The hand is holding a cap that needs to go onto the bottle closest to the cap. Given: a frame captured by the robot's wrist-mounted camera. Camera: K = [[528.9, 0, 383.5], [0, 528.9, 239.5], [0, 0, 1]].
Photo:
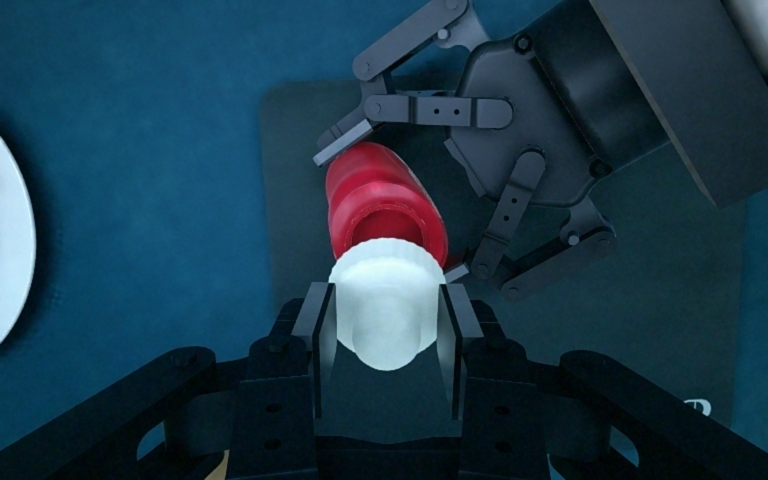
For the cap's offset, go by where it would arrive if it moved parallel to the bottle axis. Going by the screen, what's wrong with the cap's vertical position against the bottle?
It's low
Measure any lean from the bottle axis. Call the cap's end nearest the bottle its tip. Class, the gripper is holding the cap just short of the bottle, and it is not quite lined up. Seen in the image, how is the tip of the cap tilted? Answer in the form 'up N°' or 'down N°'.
up 17°
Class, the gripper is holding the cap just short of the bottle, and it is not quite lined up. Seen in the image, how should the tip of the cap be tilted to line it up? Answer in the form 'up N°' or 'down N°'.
down 17°
